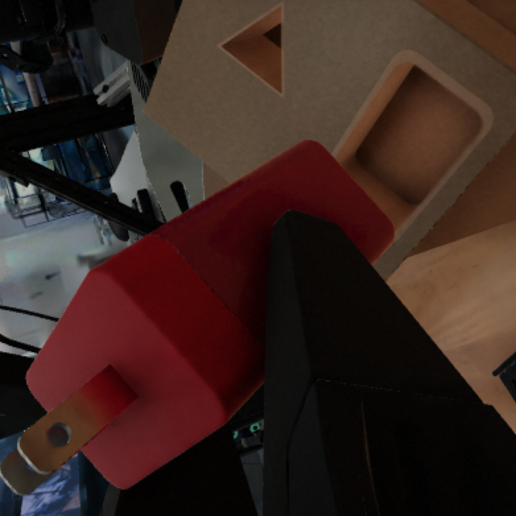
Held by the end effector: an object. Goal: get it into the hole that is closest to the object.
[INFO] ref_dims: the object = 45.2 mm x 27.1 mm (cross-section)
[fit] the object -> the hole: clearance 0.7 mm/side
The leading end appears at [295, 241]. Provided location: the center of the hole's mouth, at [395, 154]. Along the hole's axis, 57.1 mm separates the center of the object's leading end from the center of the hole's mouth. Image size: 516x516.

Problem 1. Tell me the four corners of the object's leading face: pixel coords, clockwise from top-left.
[311, 128], [406, 232], [282, 330], [208, 247]
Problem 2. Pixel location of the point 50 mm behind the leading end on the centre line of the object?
[133, 376]
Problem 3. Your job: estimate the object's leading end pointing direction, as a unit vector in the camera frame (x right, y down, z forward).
[0.54, -0.45, 0.71]
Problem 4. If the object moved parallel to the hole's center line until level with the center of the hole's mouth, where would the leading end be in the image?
[386, 162]
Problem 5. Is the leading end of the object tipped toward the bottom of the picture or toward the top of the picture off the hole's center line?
up
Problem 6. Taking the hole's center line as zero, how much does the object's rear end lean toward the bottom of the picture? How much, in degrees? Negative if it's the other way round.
+3
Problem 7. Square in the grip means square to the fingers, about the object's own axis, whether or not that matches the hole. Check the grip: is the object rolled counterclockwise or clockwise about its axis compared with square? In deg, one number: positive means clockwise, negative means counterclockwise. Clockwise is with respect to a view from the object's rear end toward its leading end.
-1
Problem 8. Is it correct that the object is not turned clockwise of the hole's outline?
No
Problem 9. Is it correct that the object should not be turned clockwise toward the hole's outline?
Yes
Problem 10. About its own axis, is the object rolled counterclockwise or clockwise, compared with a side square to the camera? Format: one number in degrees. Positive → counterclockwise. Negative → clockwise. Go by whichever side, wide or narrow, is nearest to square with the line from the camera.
+3
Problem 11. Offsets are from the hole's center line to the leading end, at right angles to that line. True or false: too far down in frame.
True
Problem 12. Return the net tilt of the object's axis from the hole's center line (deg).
4 degrees
